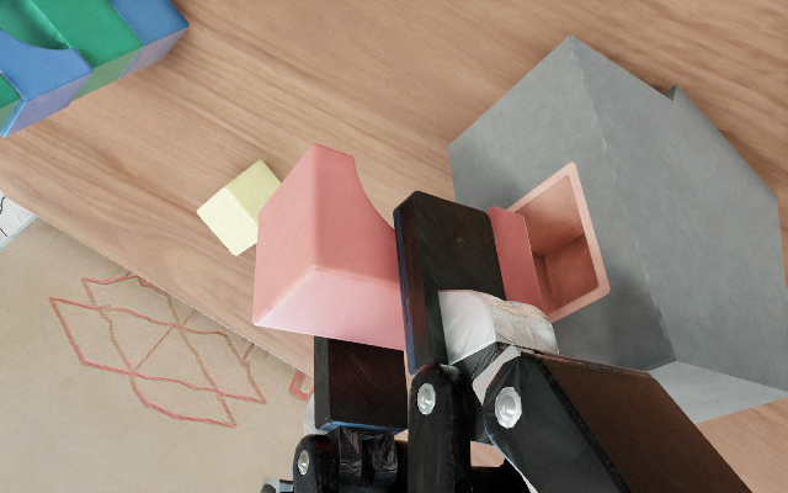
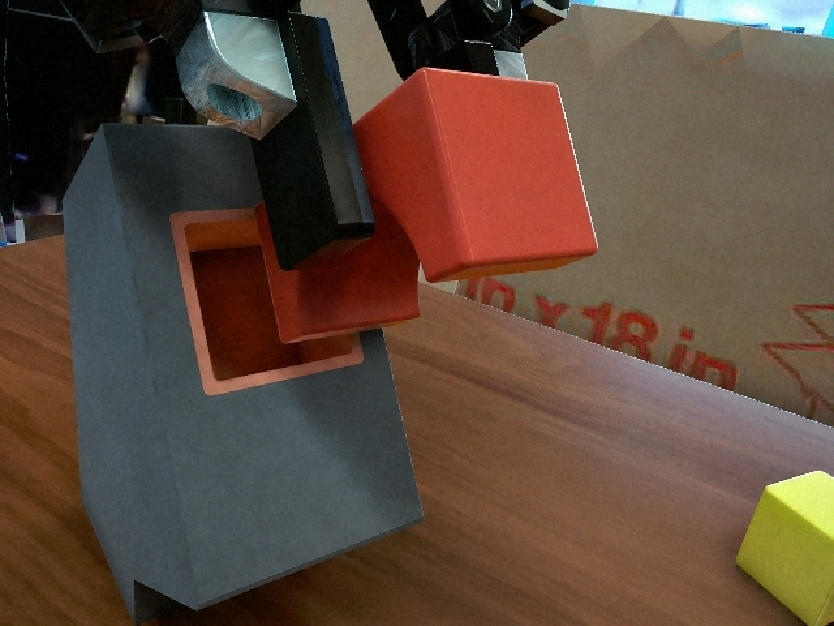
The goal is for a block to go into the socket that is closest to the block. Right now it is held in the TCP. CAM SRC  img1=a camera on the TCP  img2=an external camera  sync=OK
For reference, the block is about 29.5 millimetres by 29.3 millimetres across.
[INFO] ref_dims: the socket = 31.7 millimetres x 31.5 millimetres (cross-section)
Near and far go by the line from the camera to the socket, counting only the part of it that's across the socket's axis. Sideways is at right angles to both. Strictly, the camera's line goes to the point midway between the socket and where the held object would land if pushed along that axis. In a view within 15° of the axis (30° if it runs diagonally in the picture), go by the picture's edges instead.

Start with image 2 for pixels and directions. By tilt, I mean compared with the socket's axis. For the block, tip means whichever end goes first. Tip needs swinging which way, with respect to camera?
Away from the camera.

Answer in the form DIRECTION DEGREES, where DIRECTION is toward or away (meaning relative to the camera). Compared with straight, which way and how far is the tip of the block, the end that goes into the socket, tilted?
toward 2

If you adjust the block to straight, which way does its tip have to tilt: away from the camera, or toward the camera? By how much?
Away from the camera, 2 degrees

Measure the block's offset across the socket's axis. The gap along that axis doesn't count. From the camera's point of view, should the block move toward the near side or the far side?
Toward the near side.

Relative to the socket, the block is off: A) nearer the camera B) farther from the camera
B
